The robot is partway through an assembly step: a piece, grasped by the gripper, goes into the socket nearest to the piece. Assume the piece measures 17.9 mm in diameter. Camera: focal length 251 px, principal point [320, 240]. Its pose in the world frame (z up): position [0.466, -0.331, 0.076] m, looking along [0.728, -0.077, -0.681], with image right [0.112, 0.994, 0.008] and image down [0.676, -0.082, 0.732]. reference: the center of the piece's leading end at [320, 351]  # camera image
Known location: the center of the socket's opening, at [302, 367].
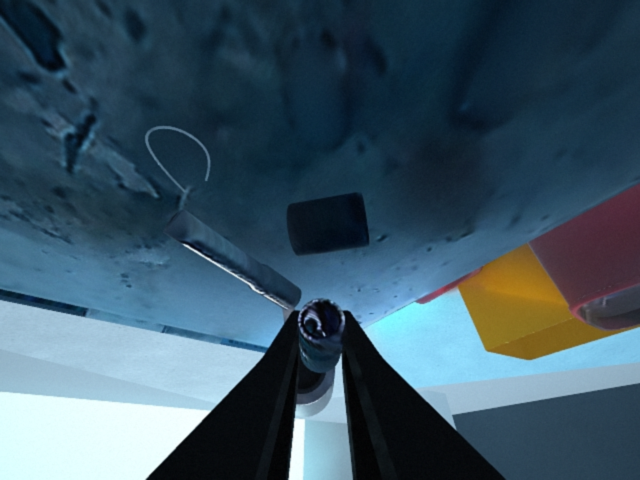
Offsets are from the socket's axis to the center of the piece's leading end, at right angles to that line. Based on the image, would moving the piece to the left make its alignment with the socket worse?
No

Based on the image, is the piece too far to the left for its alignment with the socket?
No

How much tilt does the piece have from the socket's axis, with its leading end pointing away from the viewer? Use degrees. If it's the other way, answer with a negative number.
0

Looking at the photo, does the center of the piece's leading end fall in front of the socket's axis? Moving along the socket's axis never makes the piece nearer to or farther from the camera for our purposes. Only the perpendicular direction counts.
yes

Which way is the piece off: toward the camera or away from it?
Toward the camera, 8.6 mm.

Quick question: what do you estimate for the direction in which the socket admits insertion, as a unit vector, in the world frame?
[0.99, -0.10, 0.00]

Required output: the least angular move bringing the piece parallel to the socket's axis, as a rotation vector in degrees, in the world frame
[0, 0, 1]

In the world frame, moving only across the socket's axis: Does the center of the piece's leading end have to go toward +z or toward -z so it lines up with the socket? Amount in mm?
7.2 mm -z
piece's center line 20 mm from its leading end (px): [321, 332]
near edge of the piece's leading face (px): [323, 372]
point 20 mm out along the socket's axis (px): [300, 355]
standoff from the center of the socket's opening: 47.6 mm
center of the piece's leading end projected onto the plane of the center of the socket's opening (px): [321, 380]
